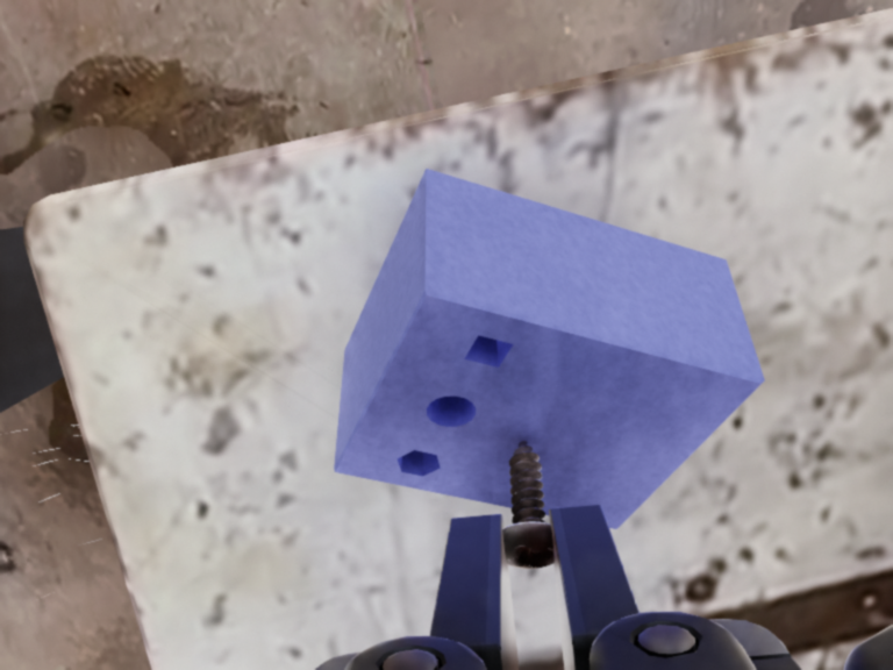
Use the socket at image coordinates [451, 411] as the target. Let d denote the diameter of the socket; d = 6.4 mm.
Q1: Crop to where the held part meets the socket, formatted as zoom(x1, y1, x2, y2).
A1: zoom(330, 280, 640, 590)
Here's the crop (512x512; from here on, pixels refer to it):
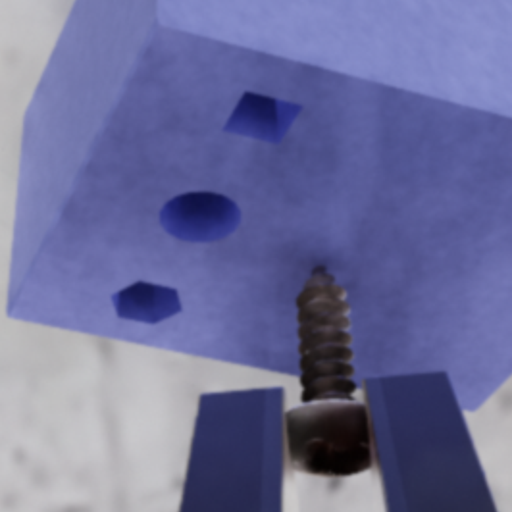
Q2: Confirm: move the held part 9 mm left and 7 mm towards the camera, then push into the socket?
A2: No. Tilt the held part's rear end 3° towards the camera, pivoting on its leading end. Then make that move, and guide it straight in.
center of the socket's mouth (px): (200,217)
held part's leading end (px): (319,269)
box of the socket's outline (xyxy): [159, 191, 241, 242]
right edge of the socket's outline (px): (242,215)
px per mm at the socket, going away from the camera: 7.9
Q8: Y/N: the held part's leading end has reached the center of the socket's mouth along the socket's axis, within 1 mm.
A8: yes
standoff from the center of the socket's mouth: 0 mm
